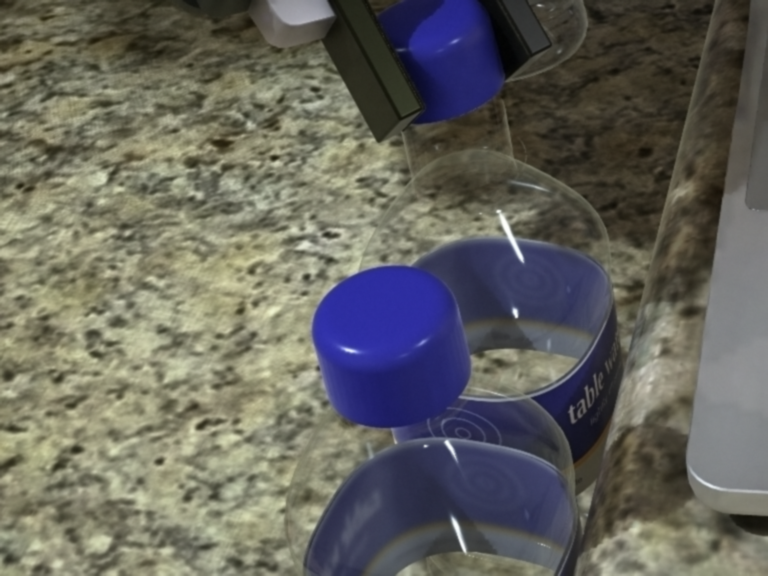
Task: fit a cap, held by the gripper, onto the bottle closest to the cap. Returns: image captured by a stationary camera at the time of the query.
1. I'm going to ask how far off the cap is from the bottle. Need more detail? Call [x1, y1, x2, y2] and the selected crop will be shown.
[350, 10, 550, 210]
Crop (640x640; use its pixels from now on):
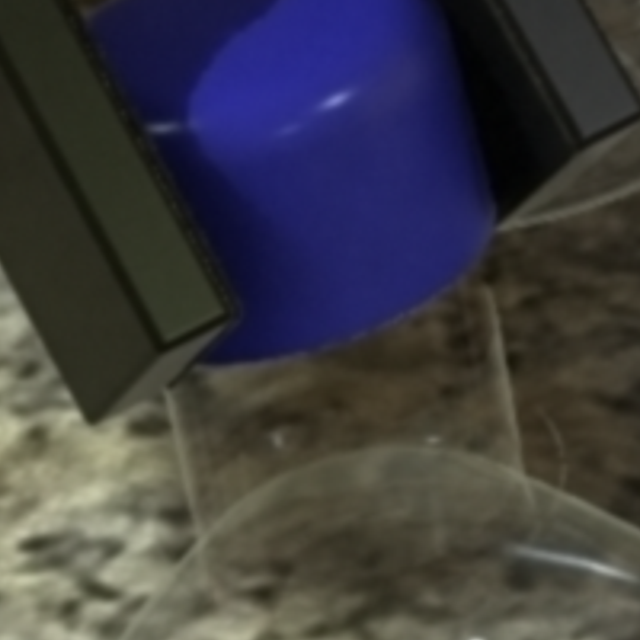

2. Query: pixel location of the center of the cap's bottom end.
[290, 259]

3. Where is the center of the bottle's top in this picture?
[327, 338]

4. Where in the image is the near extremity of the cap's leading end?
[307, 356]

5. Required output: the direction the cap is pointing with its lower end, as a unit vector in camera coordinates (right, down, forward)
[0.24, 0.81, 0.54]

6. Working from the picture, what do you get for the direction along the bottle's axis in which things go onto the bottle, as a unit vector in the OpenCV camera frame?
[0.18, 0.74, 0.64]

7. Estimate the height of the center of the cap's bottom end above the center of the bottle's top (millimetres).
5.0

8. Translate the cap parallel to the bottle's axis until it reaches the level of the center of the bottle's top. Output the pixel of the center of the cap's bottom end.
[301, 314]

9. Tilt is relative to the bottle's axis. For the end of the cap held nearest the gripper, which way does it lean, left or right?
left

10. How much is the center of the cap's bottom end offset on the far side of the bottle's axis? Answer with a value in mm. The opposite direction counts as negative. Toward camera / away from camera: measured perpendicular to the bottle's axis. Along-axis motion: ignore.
+3.8

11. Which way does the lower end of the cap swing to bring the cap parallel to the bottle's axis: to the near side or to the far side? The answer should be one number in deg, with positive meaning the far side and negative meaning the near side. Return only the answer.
+7

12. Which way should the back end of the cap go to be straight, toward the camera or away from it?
Toward the camera, by 7°.
